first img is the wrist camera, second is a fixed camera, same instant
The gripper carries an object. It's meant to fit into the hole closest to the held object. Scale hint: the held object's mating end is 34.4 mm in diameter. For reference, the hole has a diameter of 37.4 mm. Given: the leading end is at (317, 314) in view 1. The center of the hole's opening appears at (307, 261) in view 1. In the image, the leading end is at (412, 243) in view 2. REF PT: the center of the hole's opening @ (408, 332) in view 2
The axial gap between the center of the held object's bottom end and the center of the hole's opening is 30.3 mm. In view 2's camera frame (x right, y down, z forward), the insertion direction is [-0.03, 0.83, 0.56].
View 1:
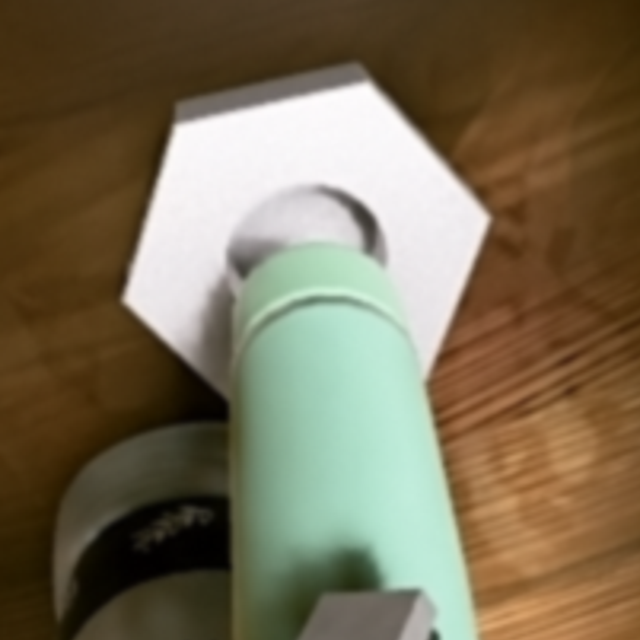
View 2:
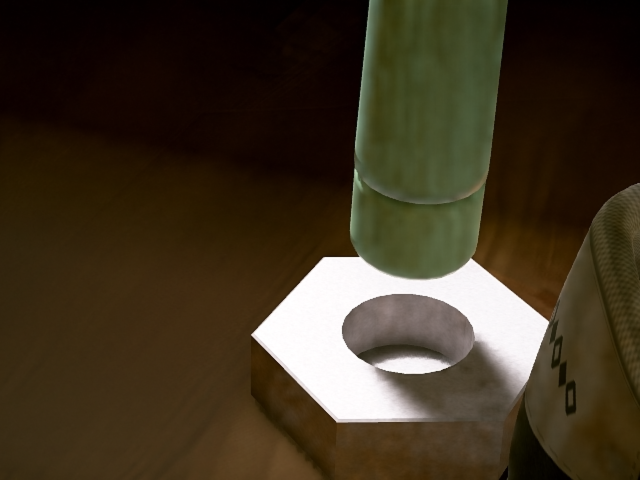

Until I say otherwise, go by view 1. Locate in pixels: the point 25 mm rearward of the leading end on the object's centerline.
(324, 376)
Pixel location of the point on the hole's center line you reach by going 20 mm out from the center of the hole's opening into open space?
(314, 295)
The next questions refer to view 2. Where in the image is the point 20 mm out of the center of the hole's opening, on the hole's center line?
(412, 274)
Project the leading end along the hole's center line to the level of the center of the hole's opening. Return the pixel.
(406, 332)
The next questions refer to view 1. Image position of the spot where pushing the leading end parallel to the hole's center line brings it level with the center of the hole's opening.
(305, 260)
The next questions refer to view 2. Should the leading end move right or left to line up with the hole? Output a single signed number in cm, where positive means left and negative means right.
-0.04
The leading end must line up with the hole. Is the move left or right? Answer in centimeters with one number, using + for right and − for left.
0.04
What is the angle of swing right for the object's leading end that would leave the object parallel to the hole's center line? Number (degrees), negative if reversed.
2
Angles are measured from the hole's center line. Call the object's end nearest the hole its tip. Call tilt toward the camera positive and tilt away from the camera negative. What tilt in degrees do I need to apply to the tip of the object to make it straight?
+4°
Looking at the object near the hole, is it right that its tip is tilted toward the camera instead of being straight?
No
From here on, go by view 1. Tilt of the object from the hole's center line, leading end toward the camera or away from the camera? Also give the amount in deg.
3° toward
